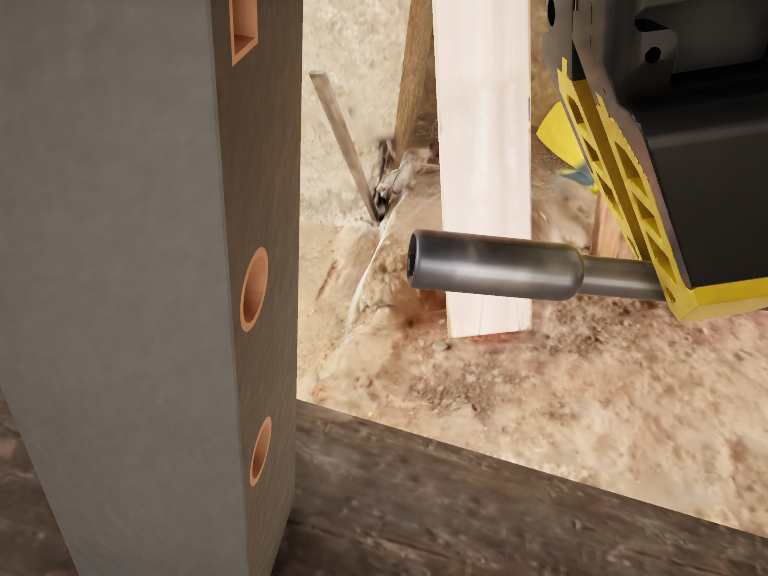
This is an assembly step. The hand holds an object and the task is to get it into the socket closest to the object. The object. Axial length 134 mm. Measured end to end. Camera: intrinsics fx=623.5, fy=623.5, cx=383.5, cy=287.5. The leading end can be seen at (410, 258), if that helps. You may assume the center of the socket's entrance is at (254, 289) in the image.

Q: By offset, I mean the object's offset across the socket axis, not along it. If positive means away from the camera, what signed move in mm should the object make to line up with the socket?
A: -3.1 mm

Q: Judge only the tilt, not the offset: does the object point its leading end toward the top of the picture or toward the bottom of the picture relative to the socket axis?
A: down

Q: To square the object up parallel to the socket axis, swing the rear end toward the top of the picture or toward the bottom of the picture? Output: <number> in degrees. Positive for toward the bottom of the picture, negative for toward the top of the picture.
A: 6

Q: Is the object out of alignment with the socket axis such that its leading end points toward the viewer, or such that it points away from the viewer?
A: toward

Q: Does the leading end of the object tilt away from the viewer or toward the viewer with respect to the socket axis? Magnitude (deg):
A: toward, 11°

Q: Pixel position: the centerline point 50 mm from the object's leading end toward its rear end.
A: (615, 275)

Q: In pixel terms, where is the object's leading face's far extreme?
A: (405, 259)

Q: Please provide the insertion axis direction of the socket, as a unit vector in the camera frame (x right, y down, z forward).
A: [-0.98, -0.17, 0.06]

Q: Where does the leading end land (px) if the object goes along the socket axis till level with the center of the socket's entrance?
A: (268, 233)

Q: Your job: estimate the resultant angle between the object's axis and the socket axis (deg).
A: 13°
